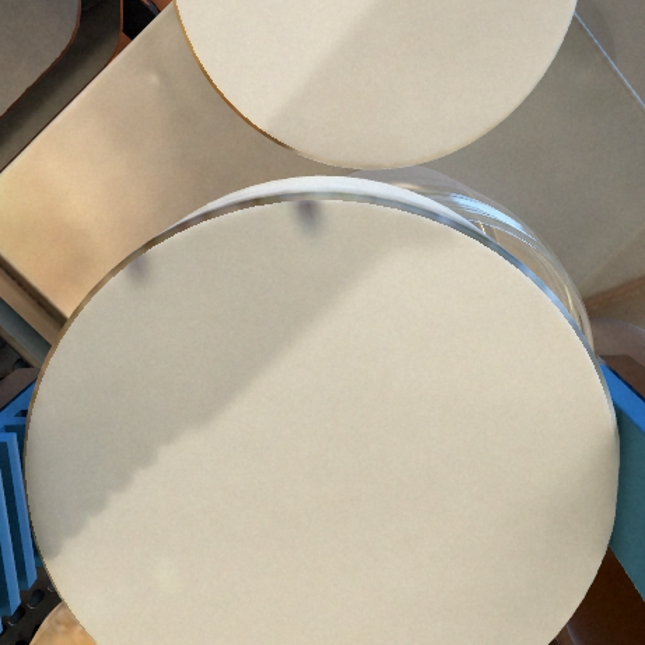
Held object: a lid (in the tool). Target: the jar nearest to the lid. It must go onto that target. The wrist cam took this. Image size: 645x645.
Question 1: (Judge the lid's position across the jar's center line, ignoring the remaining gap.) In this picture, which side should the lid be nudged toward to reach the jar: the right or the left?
It should be nudged toward the right.

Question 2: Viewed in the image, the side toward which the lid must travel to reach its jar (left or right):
Right

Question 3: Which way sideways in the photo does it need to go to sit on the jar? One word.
right

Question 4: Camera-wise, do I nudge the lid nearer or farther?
farther
